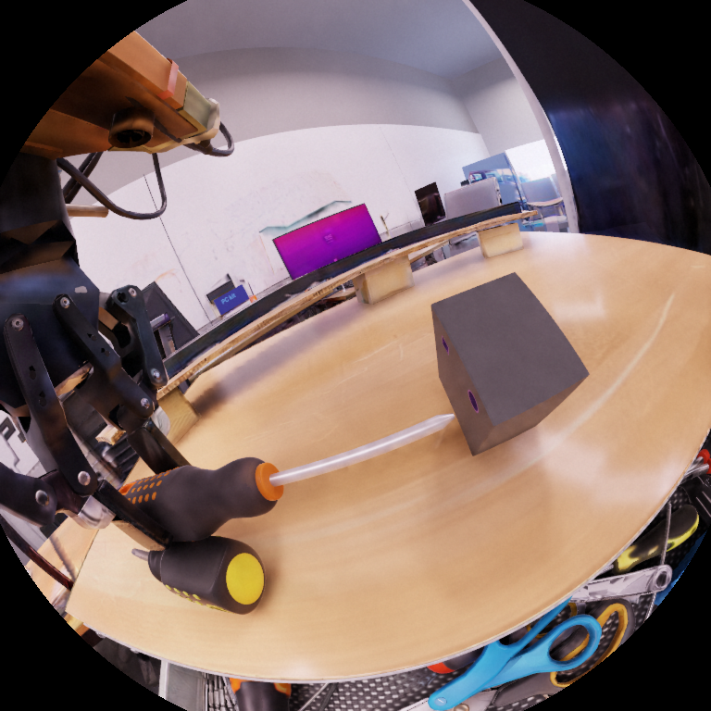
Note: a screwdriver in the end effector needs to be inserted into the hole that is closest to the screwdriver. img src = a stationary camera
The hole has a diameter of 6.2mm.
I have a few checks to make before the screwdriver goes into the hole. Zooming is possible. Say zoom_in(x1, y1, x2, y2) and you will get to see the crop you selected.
zoom_in(380, 360, 510, 490)
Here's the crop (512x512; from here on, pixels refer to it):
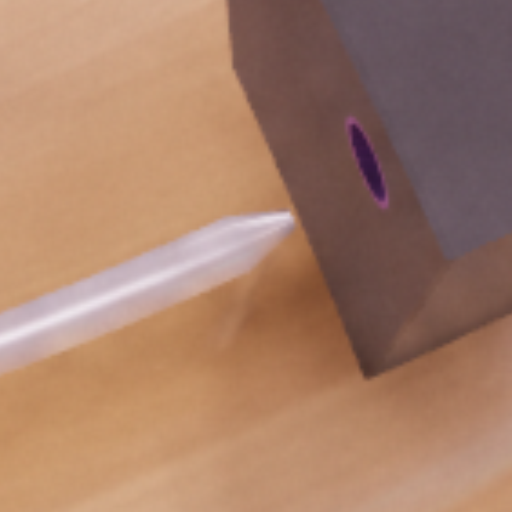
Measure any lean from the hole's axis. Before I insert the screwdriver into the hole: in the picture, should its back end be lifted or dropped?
Lifted
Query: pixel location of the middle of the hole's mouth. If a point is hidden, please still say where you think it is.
(367, 162)
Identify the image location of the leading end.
(292, 218)
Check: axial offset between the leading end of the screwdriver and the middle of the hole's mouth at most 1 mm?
no
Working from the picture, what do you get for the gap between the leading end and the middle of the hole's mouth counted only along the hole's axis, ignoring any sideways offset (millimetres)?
6.7
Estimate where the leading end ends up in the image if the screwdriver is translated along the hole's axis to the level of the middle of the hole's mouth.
(373, 183)
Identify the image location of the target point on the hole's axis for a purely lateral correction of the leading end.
(284, 197)
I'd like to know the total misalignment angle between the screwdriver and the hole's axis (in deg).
2
